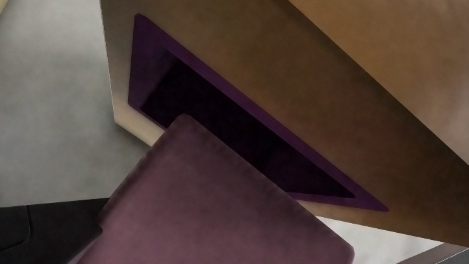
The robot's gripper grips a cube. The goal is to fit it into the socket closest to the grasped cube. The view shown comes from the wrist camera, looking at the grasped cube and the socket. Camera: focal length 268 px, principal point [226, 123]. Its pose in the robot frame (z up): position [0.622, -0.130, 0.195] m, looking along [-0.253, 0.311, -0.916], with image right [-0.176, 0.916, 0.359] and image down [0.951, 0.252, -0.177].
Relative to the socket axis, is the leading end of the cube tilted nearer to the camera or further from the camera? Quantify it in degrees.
7 deg further
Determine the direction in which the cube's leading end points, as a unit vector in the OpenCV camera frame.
[0.50, -0.73, 0.47]
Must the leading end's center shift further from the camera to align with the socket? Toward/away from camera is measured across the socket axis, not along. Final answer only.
no
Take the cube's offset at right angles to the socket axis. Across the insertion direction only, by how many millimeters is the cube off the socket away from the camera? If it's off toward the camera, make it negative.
+9 mm
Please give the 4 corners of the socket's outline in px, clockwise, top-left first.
[156, 41], [359, 199], [250, 188], [138, 109]
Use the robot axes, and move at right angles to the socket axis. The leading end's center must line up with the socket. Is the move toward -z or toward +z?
+z
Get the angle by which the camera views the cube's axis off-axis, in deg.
74
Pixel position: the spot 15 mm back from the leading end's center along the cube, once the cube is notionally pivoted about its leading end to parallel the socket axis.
[206, 229]
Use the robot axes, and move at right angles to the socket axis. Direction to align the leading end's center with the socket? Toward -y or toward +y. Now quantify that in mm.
12 mm -y
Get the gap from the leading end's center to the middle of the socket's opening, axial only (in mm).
11
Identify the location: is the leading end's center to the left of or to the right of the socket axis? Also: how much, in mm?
11 mm right
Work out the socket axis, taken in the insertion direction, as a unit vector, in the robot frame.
[-0.93, 0.37, 0.00]
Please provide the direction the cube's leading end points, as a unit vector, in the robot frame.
[-0.90, 0.42, -0.12]
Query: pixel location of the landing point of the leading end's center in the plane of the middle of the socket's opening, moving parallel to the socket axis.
[243, 164]
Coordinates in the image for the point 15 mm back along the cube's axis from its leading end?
[206, 228]
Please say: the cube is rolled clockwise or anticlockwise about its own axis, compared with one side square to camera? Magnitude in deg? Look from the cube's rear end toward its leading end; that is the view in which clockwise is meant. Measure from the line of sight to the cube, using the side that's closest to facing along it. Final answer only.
19 deg clockwise
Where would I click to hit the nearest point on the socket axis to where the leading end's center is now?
[204, 170]
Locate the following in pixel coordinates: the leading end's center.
[228, 190]
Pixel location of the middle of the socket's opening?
[221, 142]
